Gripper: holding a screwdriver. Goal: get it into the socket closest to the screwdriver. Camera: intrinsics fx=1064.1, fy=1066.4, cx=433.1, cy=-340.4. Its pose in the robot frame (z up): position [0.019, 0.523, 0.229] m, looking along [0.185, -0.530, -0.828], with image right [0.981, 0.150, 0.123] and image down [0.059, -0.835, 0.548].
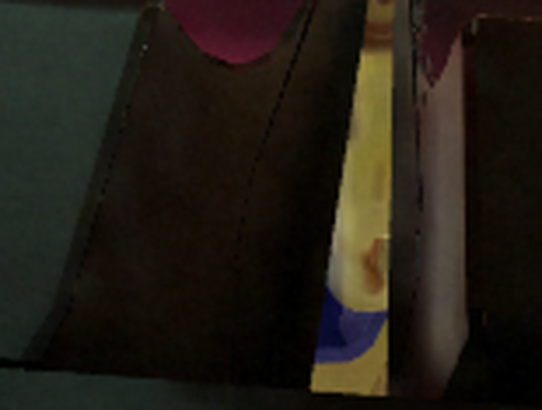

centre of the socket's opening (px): (316, 277)
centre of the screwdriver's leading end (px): (369, 268)
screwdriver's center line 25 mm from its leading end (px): (373, 178)
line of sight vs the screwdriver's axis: 32°
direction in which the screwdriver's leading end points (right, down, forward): [-0.06, 0.88, 0.48]
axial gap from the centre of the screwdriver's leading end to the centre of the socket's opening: 1.7 mm
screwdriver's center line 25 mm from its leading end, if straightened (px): (386, 188)
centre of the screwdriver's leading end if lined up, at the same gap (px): (317, 272)

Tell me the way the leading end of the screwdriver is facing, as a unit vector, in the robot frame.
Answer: [0.08, -0.99, 0.08]

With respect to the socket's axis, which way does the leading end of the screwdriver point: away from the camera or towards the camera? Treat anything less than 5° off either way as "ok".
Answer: ok

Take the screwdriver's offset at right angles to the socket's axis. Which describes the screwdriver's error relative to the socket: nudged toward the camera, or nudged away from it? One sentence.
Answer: It's nudged away from the camera.

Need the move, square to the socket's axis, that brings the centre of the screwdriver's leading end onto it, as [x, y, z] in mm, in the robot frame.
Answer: [-9.3, 0.0, 0.3]

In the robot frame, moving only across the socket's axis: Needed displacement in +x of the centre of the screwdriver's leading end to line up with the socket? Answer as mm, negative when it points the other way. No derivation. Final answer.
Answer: -9.3
